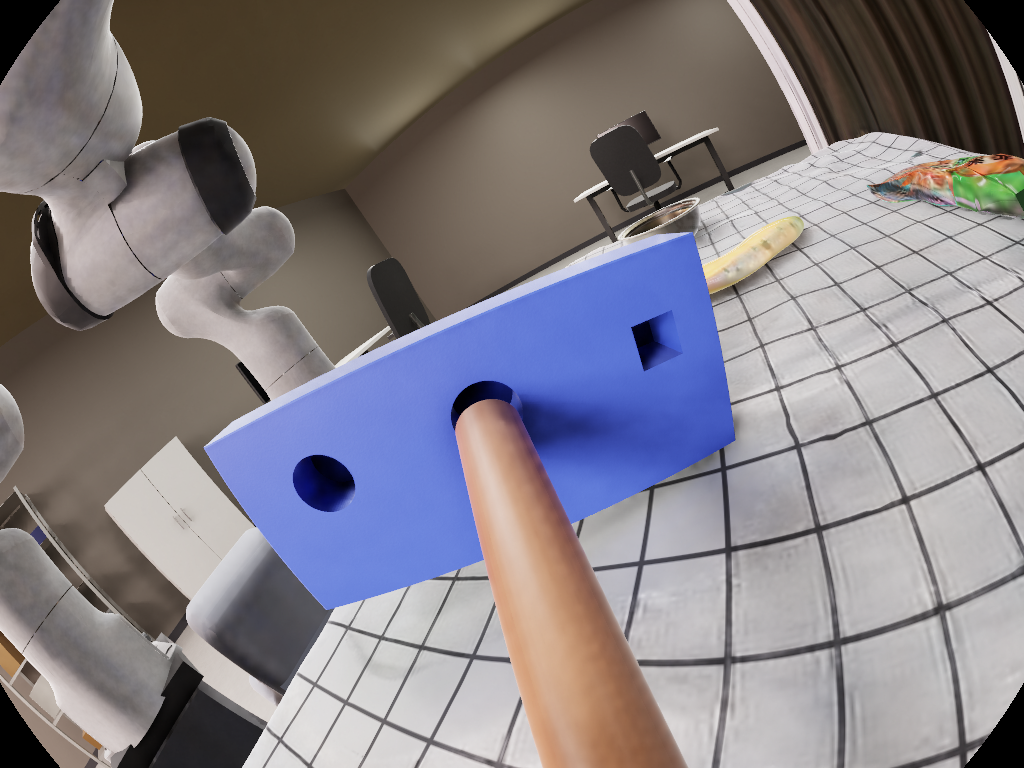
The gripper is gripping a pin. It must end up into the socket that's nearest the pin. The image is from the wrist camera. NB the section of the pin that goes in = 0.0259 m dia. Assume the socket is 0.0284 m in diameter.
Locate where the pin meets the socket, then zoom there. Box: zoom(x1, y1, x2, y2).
zoom(330, 300, 650, 620)
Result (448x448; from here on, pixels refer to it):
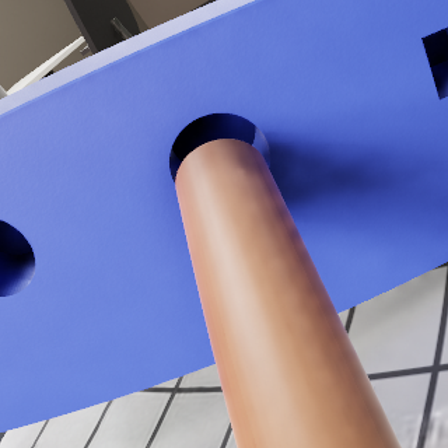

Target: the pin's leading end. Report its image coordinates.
(221, 177)

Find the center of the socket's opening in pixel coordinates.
(220, 161)

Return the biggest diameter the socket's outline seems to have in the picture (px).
102 px

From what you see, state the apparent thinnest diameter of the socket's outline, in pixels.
94 px

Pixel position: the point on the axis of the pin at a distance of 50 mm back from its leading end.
(266, 308)

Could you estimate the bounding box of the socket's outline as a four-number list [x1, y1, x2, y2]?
[169, 113, 270, 207]

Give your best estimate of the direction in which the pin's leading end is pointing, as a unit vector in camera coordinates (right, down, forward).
[-0.23, -0.46, 0.86]

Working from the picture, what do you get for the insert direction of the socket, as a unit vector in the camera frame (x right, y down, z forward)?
[-0.15, -0.29, 0.94]

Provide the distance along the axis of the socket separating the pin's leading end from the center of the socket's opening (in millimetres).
2.5 mm

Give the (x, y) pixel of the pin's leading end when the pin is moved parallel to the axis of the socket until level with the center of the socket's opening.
(220, 174)

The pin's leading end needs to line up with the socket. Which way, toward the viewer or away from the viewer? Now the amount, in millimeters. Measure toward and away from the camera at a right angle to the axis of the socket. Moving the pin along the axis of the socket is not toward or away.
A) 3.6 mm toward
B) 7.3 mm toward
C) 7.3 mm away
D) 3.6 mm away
A

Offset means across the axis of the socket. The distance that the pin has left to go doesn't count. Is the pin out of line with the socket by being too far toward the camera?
No

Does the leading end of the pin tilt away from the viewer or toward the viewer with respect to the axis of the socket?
toward

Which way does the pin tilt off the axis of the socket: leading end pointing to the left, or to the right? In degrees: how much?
left, 2 degrees

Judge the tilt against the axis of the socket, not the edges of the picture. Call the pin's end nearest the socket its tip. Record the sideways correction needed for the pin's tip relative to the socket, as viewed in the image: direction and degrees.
Right, 2°

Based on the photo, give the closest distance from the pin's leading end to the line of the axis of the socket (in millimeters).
3.7 mm
